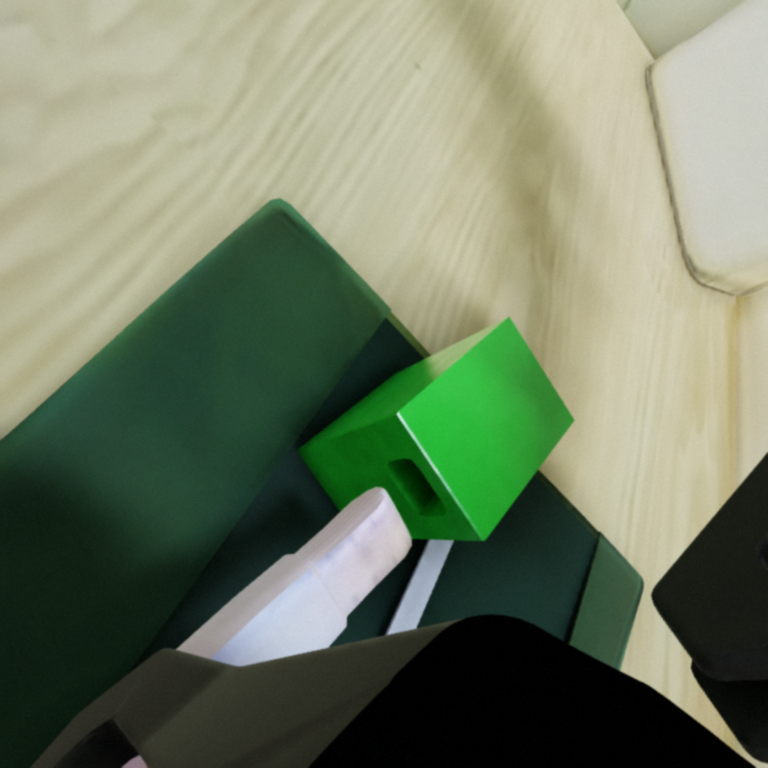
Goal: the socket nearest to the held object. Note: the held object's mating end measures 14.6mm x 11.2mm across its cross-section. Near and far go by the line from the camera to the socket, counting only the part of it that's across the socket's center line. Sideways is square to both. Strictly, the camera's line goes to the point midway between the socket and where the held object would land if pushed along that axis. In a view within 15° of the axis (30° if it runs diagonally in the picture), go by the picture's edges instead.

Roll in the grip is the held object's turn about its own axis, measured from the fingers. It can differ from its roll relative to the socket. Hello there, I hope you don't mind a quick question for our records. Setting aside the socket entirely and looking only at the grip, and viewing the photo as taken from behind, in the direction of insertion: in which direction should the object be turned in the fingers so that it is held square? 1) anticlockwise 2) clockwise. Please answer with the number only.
1

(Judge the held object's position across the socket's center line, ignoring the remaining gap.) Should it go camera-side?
No.

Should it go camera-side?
No.

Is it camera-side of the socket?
Yes.

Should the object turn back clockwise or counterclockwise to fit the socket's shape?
counterclockwise

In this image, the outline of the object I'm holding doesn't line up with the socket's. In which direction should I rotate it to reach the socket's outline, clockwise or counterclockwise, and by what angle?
Counterclockwise, 10°.

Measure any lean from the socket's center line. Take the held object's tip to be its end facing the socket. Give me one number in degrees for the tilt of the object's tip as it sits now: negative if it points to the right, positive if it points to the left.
-2°

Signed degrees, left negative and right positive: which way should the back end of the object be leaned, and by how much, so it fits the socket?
+2°
